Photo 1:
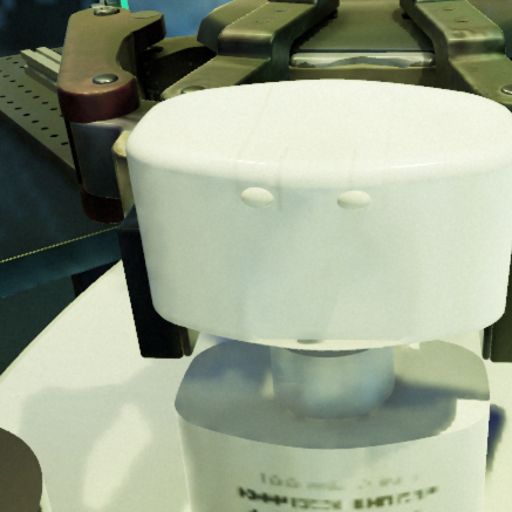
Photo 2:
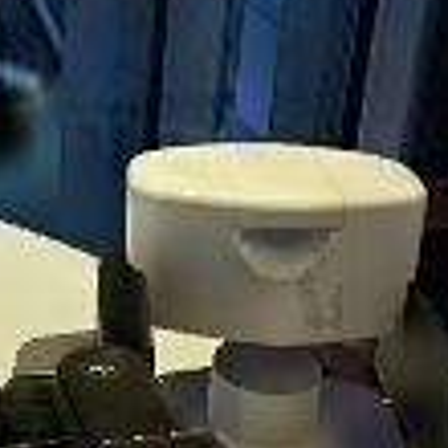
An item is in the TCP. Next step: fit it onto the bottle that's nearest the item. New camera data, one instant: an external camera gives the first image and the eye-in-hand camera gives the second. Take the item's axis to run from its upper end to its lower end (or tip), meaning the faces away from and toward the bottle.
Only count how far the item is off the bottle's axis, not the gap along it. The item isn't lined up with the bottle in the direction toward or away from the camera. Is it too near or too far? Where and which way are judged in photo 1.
Too near
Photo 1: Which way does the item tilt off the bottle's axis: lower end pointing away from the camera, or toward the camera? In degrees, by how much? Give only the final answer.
3° away
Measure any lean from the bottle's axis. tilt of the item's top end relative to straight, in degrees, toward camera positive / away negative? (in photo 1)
+3°
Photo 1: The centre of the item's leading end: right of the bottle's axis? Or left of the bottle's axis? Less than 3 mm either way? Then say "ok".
ok
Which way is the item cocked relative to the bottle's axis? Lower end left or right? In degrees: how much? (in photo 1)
0°
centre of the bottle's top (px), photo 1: (331, 321)
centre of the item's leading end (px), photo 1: (331, 281)
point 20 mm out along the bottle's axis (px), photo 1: (325, 193)
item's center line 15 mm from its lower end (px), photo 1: (327, 180)
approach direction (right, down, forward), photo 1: [0.01, 0.90, 0.43]
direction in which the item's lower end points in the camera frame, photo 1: [0.01, 0.88, 0.48]
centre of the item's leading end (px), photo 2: (263, 301)
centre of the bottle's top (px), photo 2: (266, 362)
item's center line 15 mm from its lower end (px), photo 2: (270, 217)
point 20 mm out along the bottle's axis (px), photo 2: (278, 254)
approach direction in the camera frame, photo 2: [-0.03, 0.93, 0.36]
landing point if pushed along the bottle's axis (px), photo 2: (258, 348)
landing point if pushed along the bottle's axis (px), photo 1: (333, 338)
